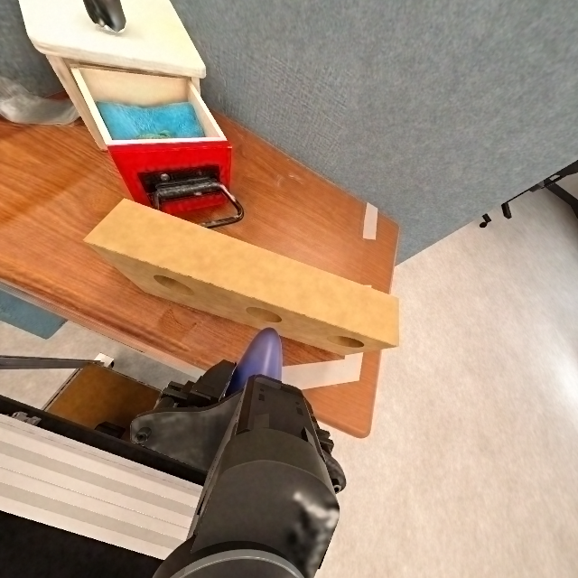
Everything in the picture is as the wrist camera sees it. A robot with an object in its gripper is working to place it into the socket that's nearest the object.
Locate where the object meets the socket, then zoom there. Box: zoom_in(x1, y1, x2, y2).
zoom_in(230, 280, 340, 390)
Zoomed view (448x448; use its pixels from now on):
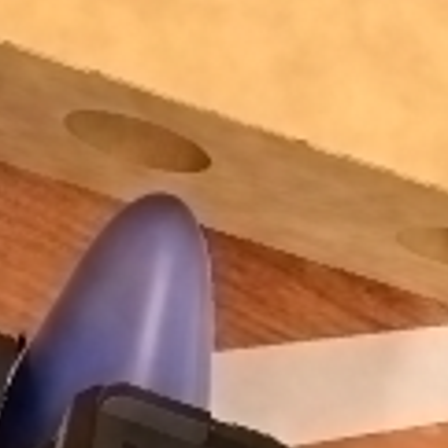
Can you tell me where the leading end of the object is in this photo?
(168, 194)
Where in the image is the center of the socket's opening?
(137, 143)
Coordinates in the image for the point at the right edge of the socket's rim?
(211, 166)
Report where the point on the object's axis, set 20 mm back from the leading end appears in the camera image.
(141, 288)
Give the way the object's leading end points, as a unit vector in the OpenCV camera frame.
[0.23, -0.85, 0.47]
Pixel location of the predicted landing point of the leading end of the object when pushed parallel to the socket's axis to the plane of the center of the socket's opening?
(181, 154)
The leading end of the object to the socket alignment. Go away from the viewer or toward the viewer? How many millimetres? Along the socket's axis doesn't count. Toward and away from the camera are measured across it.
Hard to tell from this view: somewhere between 7.0 mm toward and 5.0 mm away. A closer look or another angle would help.
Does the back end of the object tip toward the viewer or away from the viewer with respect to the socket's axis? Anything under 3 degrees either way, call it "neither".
neither
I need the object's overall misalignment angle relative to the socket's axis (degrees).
2
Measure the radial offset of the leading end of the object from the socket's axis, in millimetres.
10.0
